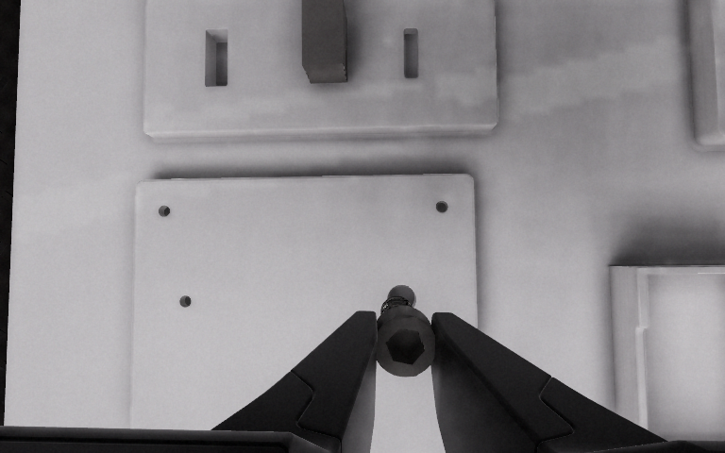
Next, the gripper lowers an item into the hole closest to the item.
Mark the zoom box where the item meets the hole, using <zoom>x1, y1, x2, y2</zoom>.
<zoom>350, 250, 460, 360</zoom>
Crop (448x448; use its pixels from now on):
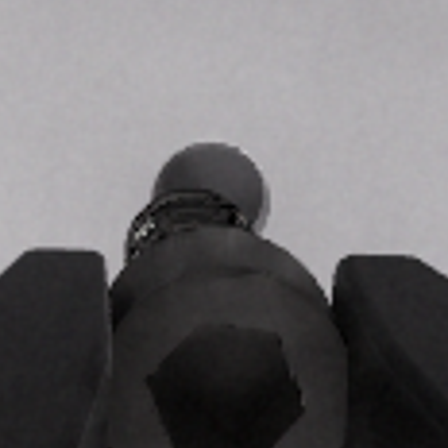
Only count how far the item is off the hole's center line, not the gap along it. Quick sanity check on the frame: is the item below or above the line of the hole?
Below
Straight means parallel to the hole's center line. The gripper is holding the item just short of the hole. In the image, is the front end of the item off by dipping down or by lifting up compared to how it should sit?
up
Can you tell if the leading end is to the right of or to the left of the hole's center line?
Left
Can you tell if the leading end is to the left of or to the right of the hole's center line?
Left
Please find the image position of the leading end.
(189, 251)
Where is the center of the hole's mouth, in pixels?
(211, 200)
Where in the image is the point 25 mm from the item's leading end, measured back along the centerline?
(221, 374)
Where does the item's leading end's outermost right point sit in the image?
(256, 250)
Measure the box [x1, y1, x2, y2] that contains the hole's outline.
[154, 141, 269, 258]
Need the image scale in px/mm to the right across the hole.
13.0
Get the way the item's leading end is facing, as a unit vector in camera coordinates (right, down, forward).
[0.00, -0.08, 1.00]
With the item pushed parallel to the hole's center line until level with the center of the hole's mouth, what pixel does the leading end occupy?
(185, 211)
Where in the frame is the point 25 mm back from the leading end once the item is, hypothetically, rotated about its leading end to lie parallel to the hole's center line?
(194, 300)
